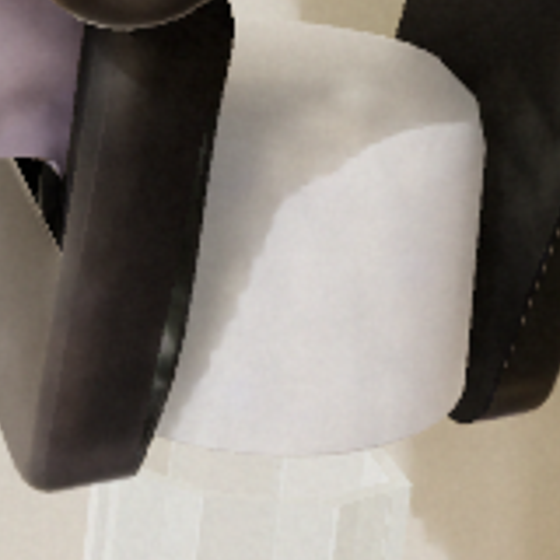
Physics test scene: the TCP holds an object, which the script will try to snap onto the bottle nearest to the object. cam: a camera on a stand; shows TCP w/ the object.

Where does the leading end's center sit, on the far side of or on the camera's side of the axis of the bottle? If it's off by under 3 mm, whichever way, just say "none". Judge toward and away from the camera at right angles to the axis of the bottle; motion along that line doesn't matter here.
none
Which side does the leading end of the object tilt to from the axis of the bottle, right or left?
Right
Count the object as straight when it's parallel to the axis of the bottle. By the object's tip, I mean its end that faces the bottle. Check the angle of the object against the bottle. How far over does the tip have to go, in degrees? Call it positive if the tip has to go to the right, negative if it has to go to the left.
-2°
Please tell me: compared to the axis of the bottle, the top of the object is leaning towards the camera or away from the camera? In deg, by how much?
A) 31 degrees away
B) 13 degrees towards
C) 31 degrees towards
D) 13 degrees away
B
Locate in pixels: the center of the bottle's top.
[250, 454]
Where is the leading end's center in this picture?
[262, 363]
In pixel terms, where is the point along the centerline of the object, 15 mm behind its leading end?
[275, 165]
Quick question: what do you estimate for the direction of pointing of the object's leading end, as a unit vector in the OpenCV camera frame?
[-0.05, 0.95, 0.31]
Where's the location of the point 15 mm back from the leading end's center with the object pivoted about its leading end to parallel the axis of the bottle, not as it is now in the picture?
[285, 156]
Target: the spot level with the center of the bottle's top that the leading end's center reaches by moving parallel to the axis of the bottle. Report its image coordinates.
[252, 452]
